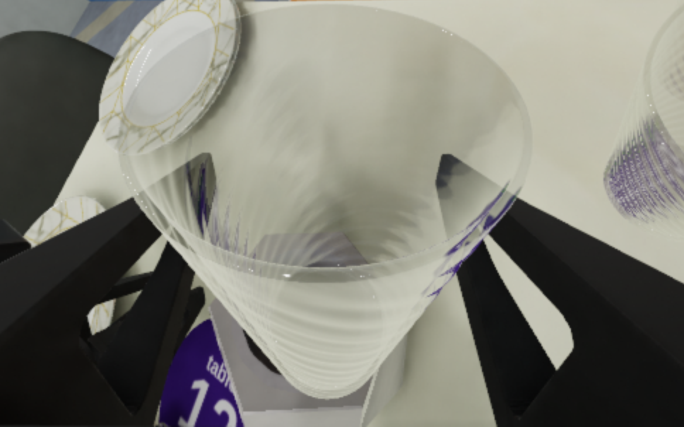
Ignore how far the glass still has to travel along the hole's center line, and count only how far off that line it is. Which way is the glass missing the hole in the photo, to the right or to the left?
It's missing it to the right.

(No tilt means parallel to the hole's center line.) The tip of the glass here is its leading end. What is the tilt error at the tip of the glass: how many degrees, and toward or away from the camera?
9.1° away from the camera

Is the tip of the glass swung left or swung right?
It's swung right.

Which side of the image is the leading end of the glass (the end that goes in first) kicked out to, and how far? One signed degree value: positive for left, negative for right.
-1.5°

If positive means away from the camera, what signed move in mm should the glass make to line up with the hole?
+13.2 mm
